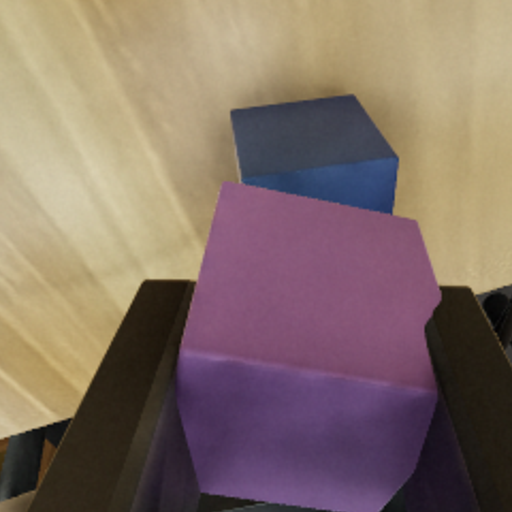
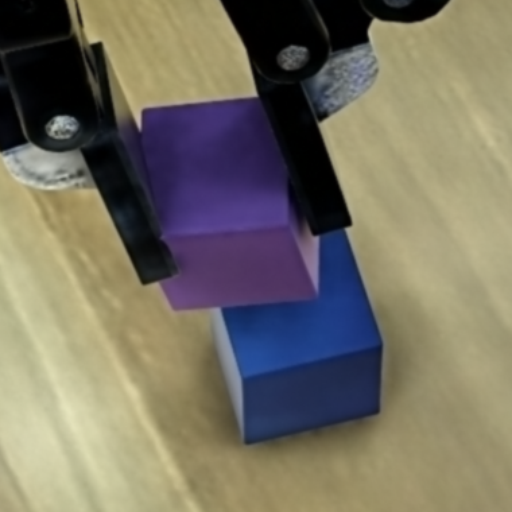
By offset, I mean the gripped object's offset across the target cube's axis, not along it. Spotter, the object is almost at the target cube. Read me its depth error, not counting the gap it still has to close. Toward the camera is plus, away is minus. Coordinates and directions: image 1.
+6.8 mm

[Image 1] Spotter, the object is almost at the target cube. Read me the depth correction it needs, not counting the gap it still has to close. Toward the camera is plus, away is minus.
-6.8 mm

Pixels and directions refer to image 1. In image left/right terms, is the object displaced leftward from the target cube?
Yes

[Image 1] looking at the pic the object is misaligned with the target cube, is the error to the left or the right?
to the left

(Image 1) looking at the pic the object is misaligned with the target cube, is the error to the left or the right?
to the left

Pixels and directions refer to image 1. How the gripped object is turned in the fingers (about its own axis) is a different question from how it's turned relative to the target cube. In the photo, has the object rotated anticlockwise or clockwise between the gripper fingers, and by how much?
It has rotated 13.2° clockwise between the fingers.

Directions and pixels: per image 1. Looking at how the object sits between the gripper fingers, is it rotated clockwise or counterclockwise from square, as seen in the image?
Clockwise

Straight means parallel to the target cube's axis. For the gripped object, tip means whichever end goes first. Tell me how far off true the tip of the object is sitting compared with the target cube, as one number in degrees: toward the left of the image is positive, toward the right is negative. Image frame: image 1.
-10.8°

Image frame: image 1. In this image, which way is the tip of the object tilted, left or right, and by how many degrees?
Right, 10.8 degrees

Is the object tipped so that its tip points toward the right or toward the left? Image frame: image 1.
Its tip points toward the right.

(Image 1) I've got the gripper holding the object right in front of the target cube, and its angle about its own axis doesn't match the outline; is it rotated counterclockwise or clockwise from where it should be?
It's rotated 16.0° clockwise from where it should be.

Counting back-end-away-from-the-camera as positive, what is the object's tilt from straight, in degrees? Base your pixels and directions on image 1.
-3.7 degrees

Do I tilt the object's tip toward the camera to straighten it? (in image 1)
Yes.
